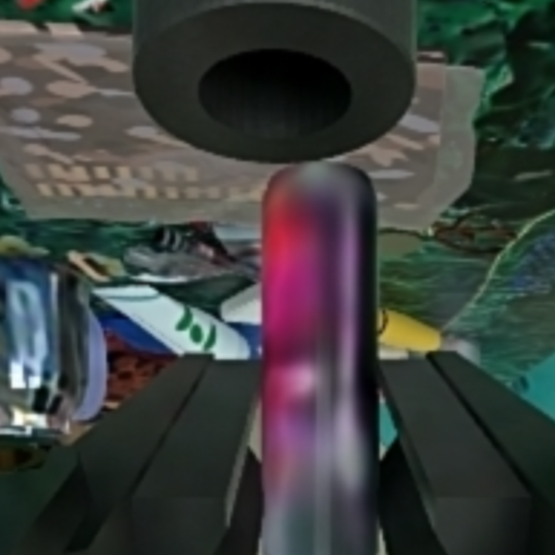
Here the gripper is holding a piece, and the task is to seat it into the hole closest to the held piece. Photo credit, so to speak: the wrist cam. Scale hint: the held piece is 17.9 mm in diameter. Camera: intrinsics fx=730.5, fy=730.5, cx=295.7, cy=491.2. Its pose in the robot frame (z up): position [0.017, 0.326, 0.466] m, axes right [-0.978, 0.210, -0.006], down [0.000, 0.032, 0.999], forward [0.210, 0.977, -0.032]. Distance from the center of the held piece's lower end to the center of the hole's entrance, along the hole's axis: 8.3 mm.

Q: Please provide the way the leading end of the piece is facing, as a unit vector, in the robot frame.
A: [0.01, 0.00, -1.00]
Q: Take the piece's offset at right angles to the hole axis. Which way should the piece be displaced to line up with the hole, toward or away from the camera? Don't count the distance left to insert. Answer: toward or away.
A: toward
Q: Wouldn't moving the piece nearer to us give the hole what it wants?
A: Yes
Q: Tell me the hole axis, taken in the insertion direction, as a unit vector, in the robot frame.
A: [0.00, 0.00, -1.00]
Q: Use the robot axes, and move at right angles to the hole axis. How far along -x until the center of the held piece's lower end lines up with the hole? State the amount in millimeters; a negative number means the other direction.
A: -4.5
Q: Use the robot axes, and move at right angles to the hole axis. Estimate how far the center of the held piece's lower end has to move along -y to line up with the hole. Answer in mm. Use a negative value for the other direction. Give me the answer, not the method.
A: 10.6
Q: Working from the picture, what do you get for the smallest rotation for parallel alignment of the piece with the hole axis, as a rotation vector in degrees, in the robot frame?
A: [0, 0, 0]
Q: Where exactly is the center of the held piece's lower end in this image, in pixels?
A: [319, 186]
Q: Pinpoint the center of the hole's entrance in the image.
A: [275, 98]
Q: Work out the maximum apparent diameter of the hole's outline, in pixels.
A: 155 px
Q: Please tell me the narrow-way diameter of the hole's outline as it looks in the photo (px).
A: 88 px
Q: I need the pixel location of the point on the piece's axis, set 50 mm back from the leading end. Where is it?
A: [320, 510]
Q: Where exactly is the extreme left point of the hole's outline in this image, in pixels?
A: [198, 97]
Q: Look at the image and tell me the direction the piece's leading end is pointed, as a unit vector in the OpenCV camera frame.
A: [0.00, -1.00, 0.04]
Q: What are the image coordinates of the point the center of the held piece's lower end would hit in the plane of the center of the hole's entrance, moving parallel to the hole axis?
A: [319, 133]
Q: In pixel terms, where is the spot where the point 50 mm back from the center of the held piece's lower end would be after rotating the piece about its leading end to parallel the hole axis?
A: [317, 510]
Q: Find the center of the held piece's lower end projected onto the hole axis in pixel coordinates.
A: [274, 155]
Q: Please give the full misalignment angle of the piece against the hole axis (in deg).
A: 1°
